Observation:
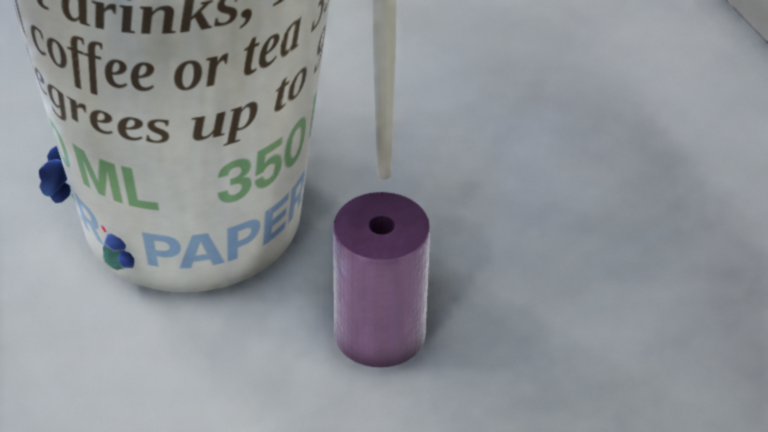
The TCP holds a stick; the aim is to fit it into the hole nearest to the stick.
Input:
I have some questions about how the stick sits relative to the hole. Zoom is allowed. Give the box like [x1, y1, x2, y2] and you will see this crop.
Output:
[270, 70, 460, 260]
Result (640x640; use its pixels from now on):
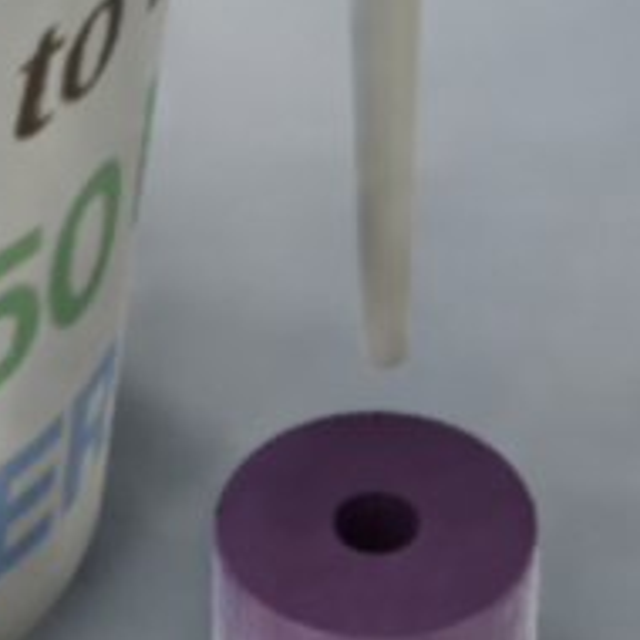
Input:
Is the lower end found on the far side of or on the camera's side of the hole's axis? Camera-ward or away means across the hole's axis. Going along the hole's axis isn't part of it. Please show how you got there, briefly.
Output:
Lower end at (384, 356), hole at (376, 522)
Gap along the axis ≈ 6.3 mm
Pushed straight in, it lands at (383, 421)
Its miss has a component of 101.7 px away from the camera
Scale that way ≈ 10.09 px/mm
Offset = 101.7 / 10.09 = 10.1 mm
=> far side
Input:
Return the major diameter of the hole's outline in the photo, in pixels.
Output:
88 px
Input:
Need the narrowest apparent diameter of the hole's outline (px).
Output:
62 px
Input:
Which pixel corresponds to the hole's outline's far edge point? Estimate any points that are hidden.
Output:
(377, 491)
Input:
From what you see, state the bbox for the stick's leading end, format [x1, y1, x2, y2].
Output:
[360, 339, 408, 373]
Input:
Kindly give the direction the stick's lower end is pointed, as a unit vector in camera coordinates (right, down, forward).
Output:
[0.00, 0.69, 0.72]
